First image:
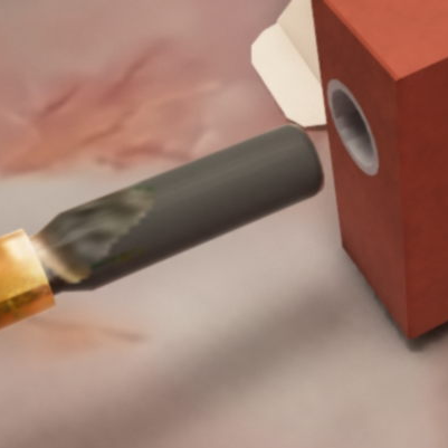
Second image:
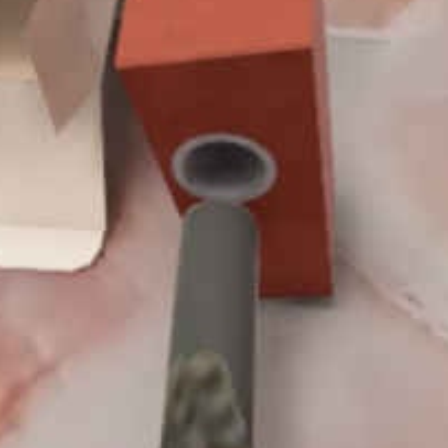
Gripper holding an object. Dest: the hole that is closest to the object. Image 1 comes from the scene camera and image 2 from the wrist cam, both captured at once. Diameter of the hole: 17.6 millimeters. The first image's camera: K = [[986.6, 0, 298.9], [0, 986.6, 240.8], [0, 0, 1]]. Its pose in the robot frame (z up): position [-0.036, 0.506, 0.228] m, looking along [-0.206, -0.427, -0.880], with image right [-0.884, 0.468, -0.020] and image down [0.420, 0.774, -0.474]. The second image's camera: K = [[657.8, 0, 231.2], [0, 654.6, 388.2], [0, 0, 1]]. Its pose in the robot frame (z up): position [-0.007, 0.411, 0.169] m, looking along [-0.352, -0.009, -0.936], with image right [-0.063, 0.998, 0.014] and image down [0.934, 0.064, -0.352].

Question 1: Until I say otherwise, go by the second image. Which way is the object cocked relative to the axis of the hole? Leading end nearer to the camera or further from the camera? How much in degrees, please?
further, 7 degrees

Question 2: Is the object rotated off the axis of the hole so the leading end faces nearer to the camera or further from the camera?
further

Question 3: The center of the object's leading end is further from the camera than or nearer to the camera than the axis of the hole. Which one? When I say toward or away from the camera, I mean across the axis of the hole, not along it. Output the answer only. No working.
further

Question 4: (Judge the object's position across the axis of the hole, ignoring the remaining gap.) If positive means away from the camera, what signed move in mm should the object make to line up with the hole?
-4 mm

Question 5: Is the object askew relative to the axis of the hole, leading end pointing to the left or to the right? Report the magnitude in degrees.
left, 1 degree
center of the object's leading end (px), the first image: (305, 158)
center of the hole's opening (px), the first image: (352, 127)
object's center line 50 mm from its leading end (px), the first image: (82, 248)
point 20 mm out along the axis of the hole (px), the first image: (267, 166)
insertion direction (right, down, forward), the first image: [0.88, -0.42, 0.21]
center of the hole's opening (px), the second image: (223, 171)
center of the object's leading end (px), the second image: (219, 225)
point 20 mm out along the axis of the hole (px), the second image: (217, 253)
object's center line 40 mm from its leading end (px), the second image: (209, 397)
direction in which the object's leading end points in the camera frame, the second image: [0.04, -0.89, 0.46]
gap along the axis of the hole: 11 mm
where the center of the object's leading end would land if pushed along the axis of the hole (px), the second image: (223, 182)
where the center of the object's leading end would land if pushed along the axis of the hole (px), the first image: (351, 137)
